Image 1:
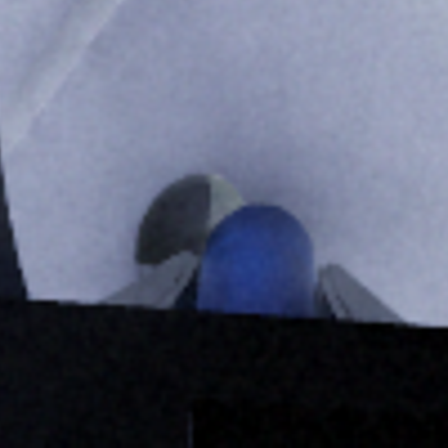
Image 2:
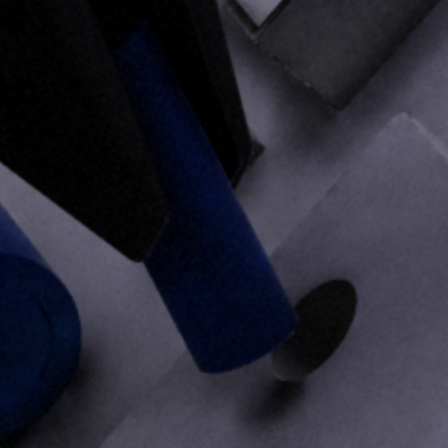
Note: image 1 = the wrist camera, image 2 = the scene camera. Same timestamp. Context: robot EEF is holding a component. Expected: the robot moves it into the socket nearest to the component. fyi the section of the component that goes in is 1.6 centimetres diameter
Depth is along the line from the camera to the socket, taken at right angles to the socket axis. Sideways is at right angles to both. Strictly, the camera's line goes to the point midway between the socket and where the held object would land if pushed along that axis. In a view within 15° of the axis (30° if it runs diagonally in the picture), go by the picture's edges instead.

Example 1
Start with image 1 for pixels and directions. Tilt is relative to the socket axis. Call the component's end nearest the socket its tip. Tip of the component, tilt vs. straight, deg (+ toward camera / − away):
-22°
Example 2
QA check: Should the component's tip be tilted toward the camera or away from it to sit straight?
The tip should be tilted 22° toward the camera.
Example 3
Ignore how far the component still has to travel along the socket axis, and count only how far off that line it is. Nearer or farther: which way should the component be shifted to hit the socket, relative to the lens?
Nearer
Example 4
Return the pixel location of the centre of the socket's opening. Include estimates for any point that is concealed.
[193, 237]
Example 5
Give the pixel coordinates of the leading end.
[259, 263]
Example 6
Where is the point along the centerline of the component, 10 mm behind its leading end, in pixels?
[256, 289]
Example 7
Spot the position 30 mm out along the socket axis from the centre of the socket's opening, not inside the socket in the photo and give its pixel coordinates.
[284, 318]
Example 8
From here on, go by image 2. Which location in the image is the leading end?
[250, 346]
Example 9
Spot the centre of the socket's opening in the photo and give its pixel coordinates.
[312, 329]
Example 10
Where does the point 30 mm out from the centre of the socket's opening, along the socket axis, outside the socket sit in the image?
[164, 214]
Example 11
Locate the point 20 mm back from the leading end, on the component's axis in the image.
[187, 224]
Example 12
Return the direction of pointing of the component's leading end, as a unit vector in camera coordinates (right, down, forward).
[0.44, 0.85, 0.28]
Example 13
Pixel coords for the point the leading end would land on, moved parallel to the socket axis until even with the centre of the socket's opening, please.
[285, 373]
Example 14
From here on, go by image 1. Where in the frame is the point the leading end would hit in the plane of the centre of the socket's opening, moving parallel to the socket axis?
[238, 245]
